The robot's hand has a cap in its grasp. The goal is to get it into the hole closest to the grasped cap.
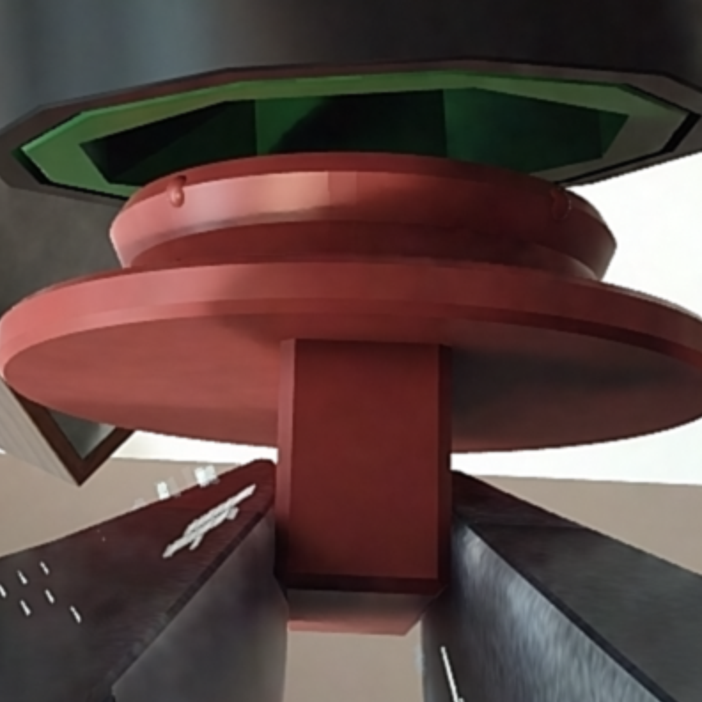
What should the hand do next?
Swing the cap's rear end 4.2 deg to the right and 7.2 deg further from the camera, pivoting on its leading end. Shift the cap 0.25 cm nearer to the camera. Then slide it straight in.

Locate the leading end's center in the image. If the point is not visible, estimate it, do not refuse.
(361, 226)

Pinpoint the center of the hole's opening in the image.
(351, 152)

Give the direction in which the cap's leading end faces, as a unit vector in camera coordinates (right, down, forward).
[0.05, -0.94, 0.33]

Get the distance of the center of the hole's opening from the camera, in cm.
15.6 cm

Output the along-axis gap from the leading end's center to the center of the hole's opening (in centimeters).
0.58

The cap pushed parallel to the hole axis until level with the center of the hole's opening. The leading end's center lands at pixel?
(357, 157)
